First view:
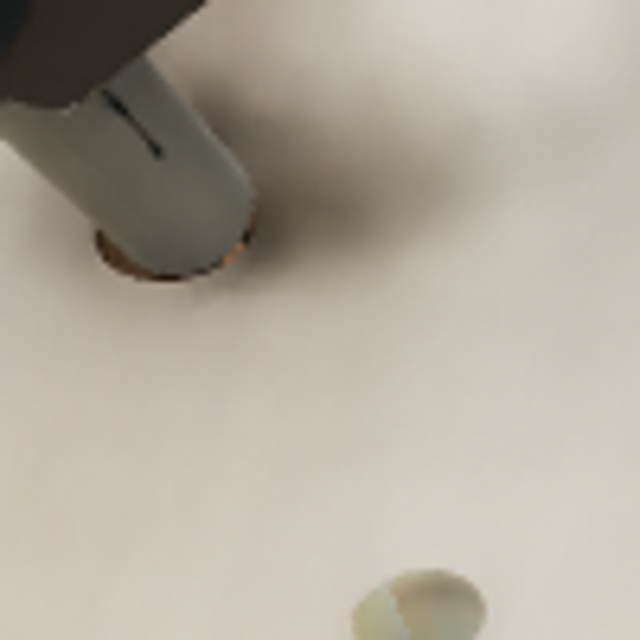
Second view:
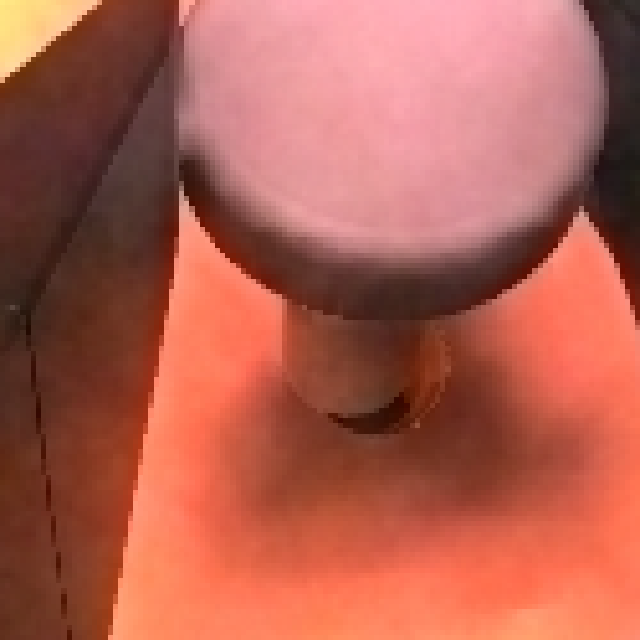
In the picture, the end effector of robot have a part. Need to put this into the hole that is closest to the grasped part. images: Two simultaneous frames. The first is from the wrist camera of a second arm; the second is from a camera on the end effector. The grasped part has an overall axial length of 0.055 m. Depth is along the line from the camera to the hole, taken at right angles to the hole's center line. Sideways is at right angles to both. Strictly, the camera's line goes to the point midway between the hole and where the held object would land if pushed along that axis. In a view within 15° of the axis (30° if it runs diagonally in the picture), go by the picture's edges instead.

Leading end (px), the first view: [186, 212]
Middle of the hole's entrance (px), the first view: [175, 224]
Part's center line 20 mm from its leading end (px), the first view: [86, 107]
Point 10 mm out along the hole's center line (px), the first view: [143, 147]
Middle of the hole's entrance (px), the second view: [378, 363]
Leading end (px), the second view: [347, 355]
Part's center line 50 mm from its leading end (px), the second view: [389, 98]
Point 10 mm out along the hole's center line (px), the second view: [399, 356]
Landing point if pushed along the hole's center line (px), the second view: [339, 359]
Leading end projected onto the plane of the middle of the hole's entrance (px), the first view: [200, 246]

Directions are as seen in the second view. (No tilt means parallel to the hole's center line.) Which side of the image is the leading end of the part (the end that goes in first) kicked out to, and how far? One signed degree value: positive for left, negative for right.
-6.3°

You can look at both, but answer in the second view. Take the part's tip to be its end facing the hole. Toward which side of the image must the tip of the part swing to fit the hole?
Left

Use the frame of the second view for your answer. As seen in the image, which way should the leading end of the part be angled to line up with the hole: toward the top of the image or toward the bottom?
top

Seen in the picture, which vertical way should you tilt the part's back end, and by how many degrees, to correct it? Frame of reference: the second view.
Down, 18.4°

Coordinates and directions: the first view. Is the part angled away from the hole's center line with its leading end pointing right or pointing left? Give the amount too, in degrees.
Right, 13.6°

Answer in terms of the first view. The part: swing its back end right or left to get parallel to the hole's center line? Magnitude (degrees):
Right, 13.6°
